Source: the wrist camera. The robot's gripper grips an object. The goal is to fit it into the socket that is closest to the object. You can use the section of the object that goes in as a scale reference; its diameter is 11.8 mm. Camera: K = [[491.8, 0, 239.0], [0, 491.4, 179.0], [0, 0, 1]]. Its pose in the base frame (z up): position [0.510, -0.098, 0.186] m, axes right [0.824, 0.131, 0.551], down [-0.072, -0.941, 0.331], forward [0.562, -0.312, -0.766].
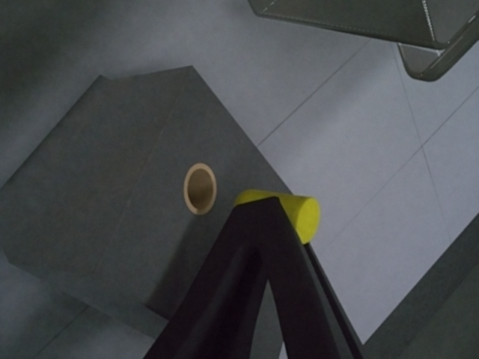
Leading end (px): [237, 203]
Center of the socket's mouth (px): [200, 189]
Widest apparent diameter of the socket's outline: 41 px
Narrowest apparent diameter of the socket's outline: 26 px
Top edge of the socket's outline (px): [201, 168]
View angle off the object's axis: 55°
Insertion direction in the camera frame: [-0.82, 0.01, 0.57]
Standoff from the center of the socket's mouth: 15.1 mm
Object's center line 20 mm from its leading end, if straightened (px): [296, 205]
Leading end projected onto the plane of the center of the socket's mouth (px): [199, 202]

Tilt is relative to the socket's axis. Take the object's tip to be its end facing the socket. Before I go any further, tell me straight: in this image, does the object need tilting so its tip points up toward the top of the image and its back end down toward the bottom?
No

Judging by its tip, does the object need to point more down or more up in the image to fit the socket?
down

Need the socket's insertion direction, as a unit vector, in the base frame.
[-0.36, -0.29, -0.89]

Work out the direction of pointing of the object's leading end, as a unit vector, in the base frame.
[-0.32, -0.13, -0.94]

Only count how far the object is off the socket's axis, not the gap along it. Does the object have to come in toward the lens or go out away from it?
out

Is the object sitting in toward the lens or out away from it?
in

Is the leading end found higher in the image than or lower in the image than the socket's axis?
Lower

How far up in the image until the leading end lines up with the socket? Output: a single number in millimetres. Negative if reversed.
4.4
